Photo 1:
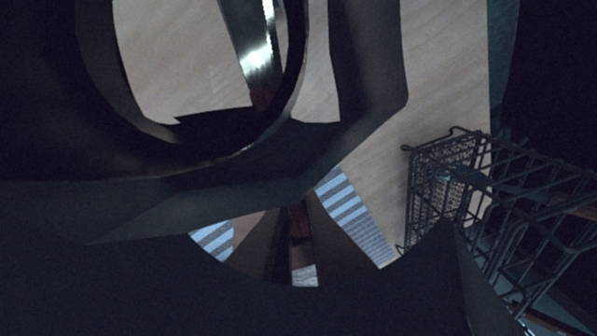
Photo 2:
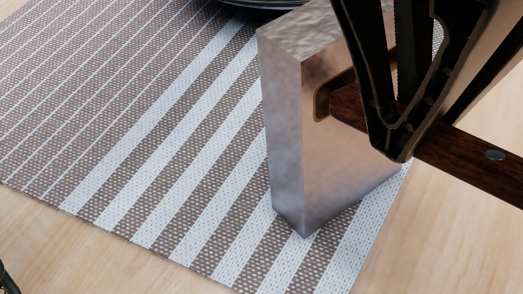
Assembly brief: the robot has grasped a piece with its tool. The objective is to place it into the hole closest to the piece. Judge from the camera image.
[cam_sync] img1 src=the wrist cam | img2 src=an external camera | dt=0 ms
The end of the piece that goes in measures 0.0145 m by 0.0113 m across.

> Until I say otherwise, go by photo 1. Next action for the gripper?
Swing the piece's tail end 11.7° to the far side, pivoting on its leading end. Turn it 11.8° counterclockwise, as seen from its tail end. Move the piece 0.2 cm left and 0.2 cm to the far side. Then slide it straight in.
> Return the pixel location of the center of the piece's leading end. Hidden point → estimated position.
(303, 230)
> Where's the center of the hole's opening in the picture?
(300, 233)
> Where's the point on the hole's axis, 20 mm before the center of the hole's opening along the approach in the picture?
(296, 212)
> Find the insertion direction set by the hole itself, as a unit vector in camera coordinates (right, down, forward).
[0.15, 0.82, 0.55]
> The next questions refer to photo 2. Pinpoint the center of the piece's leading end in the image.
(341, 98)
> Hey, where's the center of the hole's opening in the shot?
(336, 93)
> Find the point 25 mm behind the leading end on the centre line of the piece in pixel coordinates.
(393, 122)
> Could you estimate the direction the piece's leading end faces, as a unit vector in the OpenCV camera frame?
[-0.62, -0.39, 0.68]
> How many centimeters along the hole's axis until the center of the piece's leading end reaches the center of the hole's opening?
0.5 cm
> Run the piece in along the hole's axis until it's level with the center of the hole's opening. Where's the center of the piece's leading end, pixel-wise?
(332, 91)
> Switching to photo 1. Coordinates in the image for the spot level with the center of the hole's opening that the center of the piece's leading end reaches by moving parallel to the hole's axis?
(304, 235)
